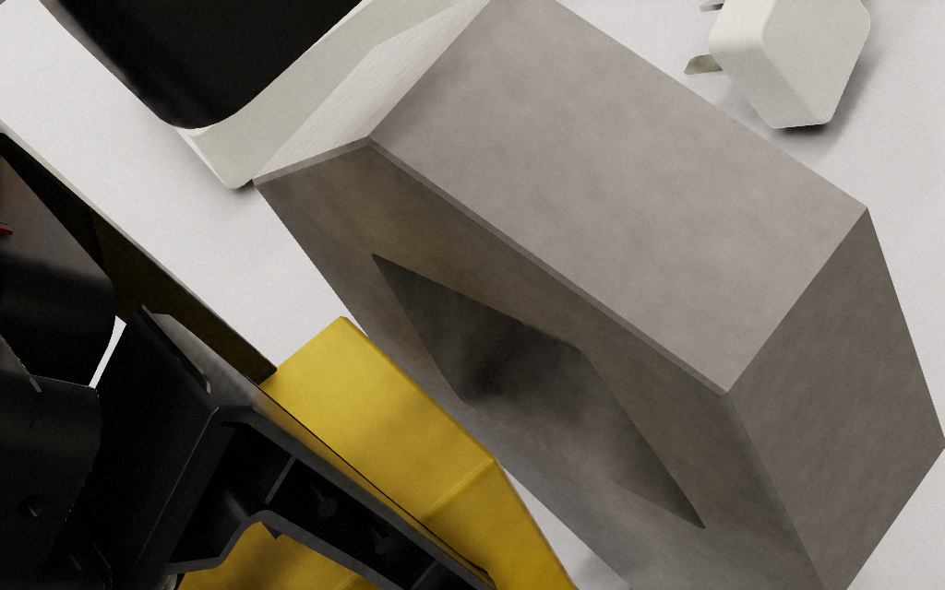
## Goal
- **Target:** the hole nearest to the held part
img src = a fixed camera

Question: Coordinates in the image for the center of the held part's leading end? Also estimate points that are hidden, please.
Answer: (467, 462)
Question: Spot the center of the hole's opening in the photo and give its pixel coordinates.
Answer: (525, 385)
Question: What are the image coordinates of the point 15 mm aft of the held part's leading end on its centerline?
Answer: (394, 525)
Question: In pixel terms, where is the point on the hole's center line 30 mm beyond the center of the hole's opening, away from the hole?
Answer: (403, 535)
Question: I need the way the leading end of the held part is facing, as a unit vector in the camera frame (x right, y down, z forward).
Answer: [0.76, -0.63, 0.19]
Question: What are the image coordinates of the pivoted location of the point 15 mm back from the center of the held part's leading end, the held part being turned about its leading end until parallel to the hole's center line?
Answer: (407, 537)
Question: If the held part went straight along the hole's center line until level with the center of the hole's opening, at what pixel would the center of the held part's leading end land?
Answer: (521, 395)
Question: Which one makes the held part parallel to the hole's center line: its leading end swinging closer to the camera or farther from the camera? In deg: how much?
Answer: 5° farther
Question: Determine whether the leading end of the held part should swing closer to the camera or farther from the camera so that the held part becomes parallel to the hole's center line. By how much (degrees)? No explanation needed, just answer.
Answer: 5° farther
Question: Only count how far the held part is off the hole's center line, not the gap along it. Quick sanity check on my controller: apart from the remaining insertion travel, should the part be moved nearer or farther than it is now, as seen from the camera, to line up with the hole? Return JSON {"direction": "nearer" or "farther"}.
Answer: {"direction": "nearer"}
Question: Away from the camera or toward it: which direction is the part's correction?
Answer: Toward the camera.
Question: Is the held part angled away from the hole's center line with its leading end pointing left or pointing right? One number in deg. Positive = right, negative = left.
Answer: 10
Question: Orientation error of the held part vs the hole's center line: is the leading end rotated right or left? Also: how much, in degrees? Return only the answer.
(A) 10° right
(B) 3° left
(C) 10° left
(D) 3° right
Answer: A
